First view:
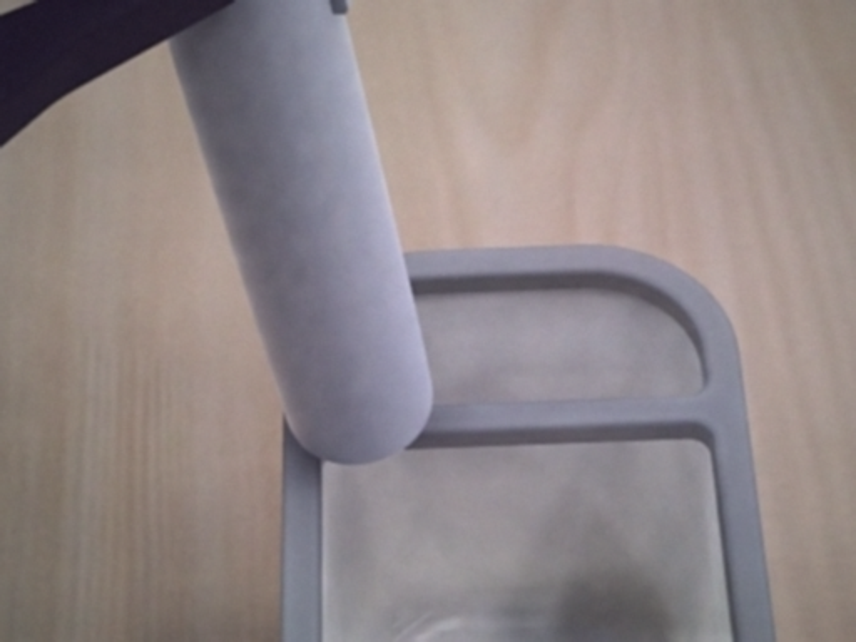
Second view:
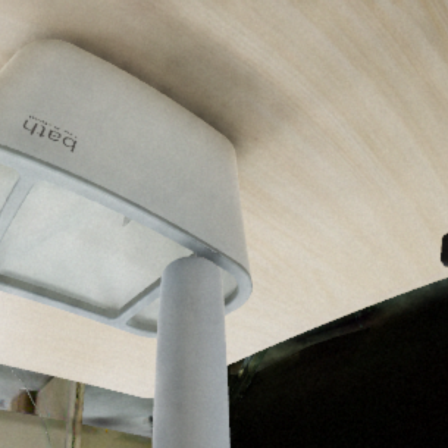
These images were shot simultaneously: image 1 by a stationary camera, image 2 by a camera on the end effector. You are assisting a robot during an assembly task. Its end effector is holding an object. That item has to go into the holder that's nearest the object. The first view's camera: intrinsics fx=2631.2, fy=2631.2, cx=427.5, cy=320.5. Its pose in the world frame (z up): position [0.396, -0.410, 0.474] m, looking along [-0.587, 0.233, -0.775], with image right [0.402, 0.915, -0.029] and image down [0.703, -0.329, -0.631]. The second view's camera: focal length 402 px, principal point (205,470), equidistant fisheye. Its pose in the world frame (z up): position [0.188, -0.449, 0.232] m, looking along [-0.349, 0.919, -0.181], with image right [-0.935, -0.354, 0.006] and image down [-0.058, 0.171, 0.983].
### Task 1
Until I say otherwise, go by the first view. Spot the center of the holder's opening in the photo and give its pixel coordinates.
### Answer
(510,334)
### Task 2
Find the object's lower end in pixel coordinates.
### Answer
(360,406)
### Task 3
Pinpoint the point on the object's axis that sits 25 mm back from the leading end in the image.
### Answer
(337,322)
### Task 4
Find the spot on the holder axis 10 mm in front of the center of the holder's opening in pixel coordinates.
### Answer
(509,297)
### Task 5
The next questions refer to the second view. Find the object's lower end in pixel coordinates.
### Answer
(191,276)
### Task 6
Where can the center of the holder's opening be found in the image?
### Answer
(184,307)
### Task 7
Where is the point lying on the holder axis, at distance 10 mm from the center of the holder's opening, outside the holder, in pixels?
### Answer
(184,324)
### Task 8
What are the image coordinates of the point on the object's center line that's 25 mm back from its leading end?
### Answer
(191,322)
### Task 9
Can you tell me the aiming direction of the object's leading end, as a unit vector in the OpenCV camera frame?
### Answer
[-0.01, -0.95, 0.31]
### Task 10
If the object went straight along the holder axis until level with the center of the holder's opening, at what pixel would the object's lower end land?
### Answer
(191,266)
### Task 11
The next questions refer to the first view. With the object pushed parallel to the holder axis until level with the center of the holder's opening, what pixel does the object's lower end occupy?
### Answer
(362,424)
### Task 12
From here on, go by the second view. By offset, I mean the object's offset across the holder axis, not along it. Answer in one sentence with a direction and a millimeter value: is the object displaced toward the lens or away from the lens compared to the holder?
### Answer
It is displaced 31.2 mm toward the lens.
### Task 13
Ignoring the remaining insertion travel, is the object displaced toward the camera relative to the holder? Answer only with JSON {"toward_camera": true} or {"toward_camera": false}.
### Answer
{"toward_camera": true}
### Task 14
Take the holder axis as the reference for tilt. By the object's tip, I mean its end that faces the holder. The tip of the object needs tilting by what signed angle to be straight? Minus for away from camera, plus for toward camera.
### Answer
+7°
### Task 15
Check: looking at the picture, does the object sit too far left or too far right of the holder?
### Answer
Too far right
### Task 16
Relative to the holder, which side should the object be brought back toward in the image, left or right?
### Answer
Left
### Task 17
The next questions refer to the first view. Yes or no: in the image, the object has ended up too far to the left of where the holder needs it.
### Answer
Yes
